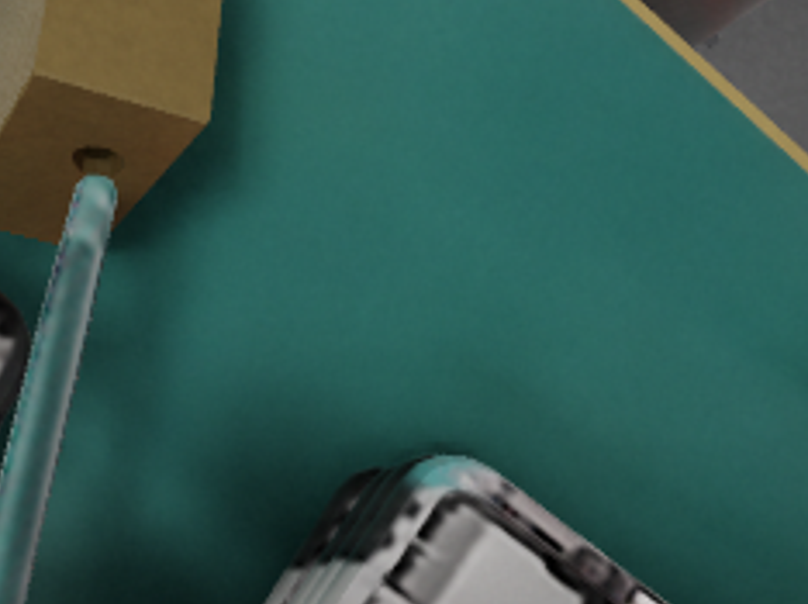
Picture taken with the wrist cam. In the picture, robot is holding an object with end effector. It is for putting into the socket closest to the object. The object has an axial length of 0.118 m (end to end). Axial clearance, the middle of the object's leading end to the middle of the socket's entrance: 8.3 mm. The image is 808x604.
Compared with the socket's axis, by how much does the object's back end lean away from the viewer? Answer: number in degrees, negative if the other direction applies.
5.5
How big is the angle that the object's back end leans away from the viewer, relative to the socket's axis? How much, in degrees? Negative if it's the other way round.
5.5
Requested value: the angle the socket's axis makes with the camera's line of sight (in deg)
61.5°
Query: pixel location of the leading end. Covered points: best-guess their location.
(99, 183)
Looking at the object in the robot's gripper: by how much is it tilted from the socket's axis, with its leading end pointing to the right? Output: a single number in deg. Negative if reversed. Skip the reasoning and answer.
4.9
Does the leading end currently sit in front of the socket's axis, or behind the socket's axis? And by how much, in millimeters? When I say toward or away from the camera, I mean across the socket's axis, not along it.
in front, 10 mm
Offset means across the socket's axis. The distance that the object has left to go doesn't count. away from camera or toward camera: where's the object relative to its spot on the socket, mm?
toward camera, 10 mm
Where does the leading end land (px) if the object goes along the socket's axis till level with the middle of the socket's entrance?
(107, 128)
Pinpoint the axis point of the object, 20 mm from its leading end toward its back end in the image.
(64, 329)
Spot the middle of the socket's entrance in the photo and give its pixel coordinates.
(99, 162)
